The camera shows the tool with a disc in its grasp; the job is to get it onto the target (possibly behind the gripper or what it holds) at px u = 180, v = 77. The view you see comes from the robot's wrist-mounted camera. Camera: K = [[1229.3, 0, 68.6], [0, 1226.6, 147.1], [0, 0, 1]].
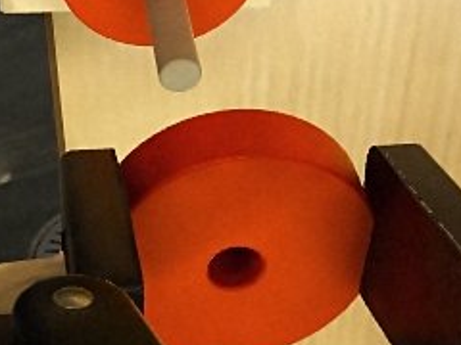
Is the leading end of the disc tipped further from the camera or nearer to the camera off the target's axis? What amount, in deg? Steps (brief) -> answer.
If it were straight, the disc would be seen about 47° from end-on
It's seen about 42° from end-on
Its rear end leans 47 - 42 = 5° nearer to the camera, so its leading end points further from the camera
Answer: 5° further
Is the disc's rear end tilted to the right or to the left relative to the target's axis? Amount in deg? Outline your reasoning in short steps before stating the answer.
Leading end at (227, 214)
10 mm back along its center line: (240, 264)
If it were straight, that would be at (239, 268)
The difference has a component of 1.8 px to the right
At about 7.64 px/mm, that's 1.8 / 7.64 = 0.2 mm
Its rear end leans asin(0.2 / 10) = 1° that way, so its leading end points to the left
Answer: 1° right
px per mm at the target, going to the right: 6.4
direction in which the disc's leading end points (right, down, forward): [-0.07, -0.61, 0.79]
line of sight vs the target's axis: 40°
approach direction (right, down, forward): [-0.07, -0.67, 0.74]
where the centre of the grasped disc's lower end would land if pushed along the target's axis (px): (194, 74)
